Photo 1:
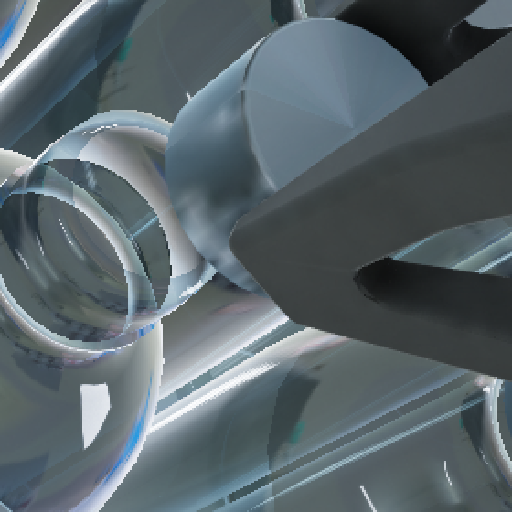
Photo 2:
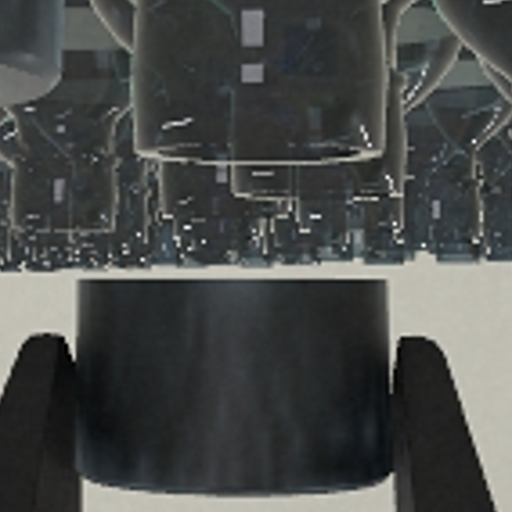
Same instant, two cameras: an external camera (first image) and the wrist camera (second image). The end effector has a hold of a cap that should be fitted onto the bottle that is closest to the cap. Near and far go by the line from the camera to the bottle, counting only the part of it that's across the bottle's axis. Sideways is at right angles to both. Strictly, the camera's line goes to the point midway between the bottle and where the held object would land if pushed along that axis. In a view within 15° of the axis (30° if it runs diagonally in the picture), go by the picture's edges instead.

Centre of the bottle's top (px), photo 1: (145, 201)
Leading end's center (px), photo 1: (269, 189)
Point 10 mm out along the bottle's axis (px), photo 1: (188, 167)
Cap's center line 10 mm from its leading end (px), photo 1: (317, 154)
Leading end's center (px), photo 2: (231, 279)
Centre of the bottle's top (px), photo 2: (258, 153)
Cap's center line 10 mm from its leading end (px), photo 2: (232, 393)
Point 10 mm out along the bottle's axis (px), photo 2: (259, 256)
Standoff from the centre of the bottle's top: 12 mm
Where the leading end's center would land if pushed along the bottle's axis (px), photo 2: (230, 144)
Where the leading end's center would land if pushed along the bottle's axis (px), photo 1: (214, 229)
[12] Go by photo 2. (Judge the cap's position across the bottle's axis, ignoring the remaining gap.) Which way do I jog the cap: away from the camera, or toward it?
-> away
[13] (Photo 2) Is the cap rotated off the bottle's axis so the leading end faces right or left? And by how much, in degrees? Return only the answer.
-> 0°
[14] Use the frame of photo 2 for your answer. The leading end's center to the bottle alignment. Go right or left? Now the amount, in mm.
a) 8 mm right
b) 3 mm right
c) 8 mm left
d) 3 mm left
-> b
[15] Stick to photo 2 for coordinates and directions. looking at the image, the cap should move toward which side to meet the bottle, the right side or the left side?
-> the right side
